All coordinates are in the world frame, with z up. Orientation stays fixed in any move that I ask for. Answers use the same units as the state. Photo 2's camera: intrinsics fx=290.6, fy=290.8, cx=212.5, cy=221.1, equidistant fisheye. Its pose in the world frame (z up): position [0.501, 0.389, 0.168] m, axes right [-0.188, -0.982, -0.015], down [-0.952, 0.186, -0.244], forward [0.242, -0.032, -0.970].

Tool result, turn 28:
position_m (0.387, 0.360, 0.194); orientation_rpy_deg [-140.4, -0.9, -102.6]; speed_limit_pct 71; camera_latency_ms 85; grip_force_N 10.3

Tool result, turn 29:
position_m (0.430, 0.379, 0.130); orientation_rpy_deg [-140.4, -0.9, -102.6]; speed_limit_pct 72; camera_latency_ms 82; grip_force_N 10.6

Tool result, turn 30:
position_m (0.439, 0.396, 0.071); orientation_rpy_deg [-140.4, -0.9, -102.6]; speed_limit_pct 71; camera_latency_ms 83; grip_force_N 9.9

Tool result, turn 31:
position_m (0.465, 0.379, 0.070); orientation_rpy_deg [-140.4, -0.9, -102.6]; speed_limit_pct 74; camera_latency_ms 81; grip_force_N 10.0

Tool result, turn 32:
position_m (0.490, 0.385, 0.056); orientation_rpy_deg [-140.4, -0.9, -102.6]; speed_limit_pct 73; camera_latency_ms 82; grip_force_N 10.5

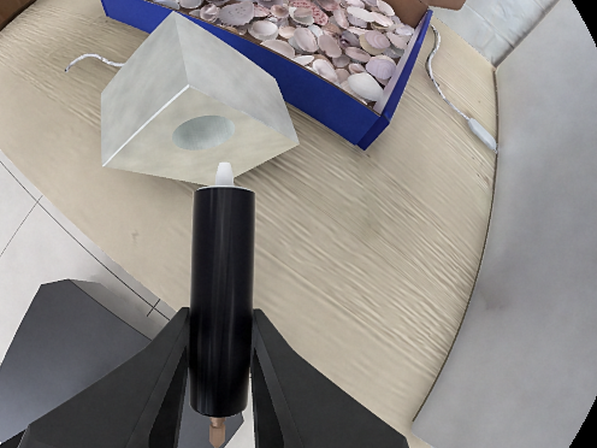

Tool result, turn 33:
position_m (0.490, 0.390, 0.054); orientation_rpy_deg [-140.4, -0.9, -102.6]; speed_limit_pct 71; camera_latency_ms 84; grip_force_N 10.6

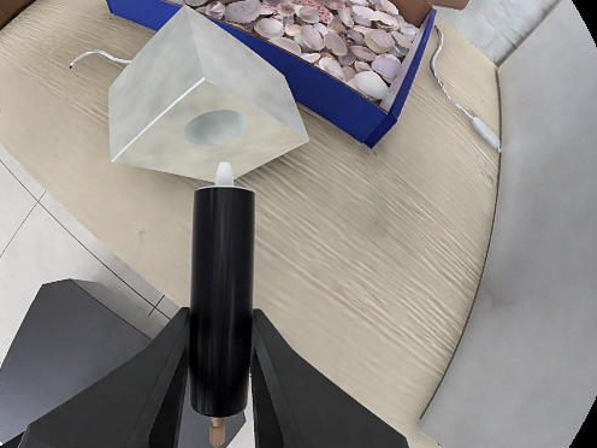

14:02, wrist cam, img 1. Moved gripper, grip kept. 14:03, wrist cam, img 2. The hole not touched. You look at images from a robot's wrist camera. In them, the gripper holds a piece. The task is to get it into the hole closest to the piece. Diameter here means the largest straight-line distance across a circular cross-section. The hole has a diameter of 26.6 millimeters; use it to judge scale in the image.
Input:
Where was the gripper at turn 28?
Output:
(0.387, 0.360, 0.194)
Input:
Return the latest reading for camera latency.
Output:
84 ms
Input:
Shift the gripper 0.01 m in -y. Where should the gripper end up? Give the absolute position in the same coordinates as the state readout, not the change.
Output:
(0.490, 0.380, 0.054)
